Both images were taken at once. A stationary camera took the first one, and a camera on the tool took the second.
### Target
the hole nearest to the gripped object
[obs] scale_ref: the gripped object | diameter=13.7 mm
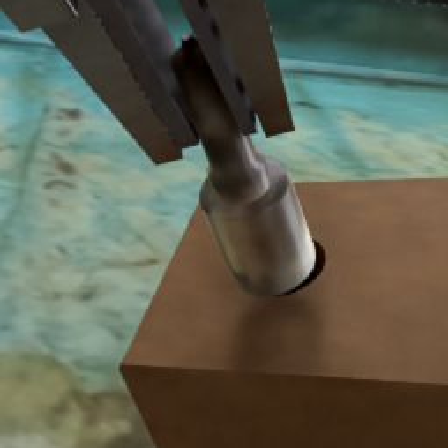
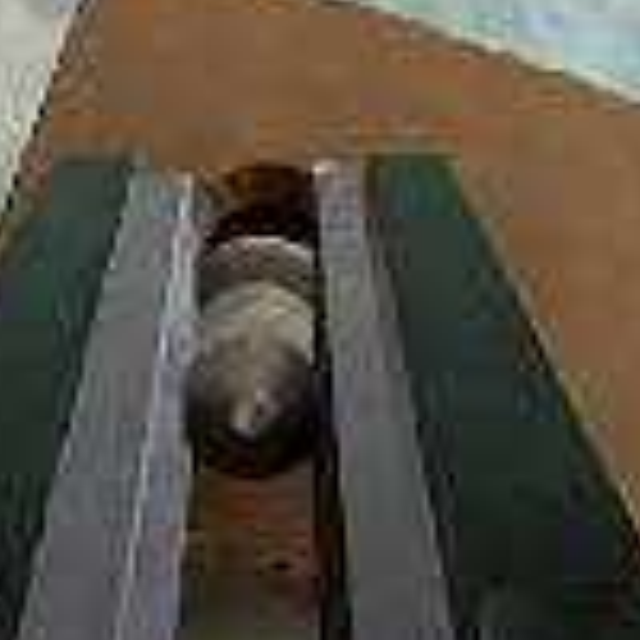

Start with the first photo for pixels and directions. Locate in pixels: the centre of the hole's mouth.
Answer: (281, 264)

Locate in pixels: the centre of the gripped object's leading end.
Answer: (272, 262)

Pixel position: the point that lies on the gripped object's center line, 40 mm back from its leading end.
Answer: (197, 65)

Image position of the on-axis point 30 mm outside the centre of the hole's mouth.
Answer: (229, 116)

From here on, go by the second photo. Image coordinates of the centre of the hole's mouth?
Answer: (266, 254)

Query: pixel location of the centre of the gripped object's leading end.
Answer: (260, 328)

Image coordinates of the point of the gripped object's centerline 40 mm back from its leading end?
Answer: (252, 401)

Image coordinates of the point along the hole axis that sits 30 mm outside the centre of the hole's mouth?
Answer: (263, 212)

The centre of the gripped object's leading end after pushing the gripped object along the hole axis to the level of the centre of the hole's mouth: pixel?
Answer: (261, 330)

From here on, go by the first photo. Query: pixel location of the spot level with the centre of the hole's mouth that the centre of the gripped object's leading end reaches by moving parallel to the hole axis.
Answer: (282, 290)

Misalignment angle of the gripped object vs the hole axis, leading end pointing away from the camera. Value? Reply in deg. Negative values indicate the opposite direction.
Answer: +7

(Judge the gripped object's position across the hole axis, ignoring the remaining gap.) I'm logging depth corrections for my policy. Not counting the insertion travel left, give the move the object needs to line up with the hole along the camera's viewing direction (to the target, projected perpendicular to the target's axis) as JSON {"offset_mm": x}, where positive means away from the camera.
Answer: {"offset_mm": 5.9}

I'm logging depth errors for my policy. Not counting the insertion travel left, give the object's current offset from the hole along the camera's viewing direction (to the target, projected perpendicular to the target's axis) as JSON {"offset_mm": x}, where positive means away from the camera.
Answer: {"offset_mm": -5.9}

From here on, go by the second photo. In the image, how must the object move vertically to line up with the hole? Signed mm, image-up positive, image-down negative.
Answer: +6.1 mm
